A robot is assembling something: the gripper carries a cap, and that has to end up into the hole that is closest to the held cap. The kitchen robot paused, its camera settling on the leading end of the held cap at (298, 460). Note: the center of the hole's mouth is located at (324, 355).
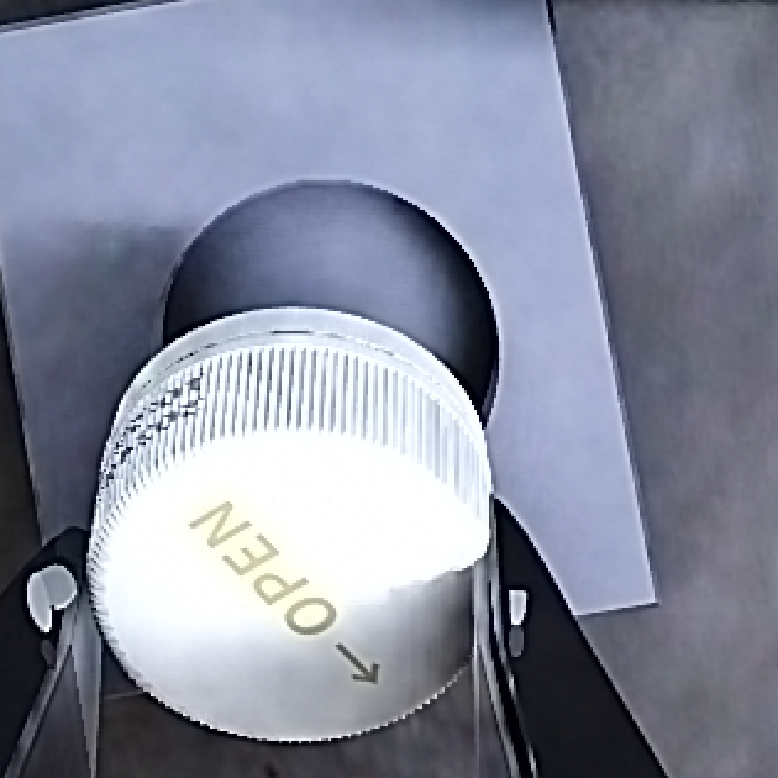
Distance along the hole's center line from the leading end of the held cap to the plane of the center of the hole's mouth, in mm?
Hard to tell from nearly end-on: probably 17 to 36 mm. A look from the side would help.
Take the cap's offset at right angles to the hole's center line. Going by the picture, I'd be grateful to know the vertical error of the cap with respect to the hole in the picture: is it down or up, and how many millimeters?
Down, 4.7 mm
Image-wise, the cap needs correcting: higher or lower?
Higher
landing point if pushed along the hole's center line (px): (310, 408)
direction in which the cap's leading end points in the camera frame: [0.03, -0.42, 0.91]
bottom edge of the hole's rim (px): (324, 532)
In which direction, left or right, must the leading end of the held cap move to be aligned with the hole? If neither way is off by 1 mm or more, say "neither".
right
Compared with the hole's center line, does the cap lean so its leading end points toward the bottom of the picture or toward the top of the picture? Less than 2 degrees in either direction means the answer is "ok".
up
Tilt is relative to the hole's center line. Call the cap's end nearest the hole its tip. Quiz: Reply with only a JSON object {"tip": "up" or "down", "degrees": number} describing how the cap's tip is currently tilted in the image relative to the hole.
{"tip": "up", "degrees": 28}
